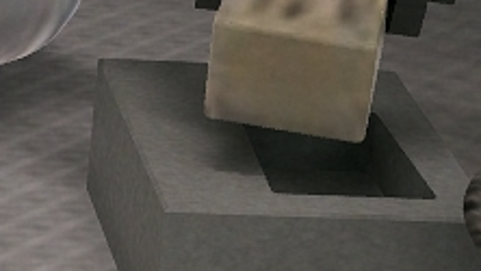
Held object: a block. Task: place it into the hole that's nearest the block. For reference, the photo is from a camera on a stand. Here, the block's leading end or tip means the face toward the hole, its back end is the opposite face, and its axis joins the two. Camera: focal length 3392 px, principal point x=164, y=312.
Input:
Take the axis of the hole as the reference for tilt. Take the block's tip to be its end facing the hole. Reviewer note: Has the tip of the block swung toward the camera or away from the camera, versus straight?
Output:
The tip has swung 13° away from the camera.

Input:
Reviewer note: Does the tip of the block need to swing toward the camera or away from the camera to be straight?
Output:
The tip needs to swing 13° toward the camera.

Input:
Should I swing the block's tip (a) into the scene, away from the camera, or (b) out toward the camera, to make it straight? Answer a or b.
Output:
b

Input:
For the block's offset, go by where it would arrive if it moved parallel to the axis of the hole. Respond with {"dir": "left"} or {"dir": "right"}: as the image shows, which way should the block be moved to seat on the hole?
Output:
{"dir": "right"}

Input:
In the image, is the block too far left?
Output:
Yes

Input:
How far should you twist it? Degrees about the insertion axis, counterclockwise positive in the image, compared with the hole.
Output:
+17

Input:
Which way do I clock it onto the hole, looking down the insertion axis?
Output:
Counterclockwise

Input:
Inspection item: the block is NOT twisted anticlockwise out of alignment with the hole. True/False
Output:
True

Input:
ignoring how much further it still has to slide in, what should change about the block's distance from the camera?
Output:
make it closer

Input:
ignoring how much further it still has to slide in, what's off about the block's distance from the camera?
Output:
it's too far
